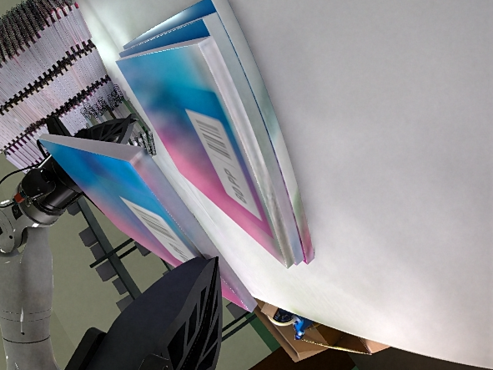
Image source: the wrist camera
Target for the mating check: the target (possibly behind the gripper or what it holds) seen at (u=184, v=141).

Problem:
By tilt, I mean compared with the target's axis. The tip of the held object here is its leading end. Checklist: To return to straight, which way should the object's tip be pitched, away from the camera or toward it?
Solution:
The tip should be pitched 15° toward the camera.

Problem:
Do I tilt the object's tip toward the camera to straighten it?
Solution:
Yes.

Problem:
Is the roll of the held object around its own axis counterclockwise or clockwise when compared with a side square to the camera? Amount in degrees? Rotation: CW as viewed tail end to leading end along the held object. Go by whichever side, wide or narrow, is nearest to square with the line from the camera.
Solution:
31 degrees clockwise

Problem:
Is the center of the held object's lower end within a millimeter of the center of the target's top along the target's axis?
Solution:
No

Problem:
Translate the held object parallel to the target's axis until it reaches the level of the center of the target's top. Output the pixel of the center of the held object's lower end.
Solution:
(196, 159)

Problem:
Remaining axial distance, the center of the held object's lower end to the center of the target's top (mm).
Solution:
65.1 mm

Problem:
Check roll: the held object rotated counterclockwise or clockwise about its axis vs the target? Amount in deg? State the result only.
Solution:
1 degree clockwise

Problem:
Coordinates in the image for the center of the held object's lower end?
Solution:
(127, 206)

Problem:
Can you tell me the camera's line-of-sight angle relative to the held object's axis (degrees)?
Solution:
81

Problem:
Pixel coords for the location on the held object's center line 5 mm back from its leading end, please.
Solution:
(123, 211)

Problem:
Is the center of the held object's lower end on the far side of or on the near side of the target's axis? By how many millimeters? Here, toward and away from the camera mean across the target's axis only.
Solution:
Unclear from this view: probably between 13.0 mm to the near side and 3.0 mm to the far side. A closer look or another angle would help.

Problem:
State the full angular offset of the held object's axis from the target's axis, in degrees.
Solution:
19
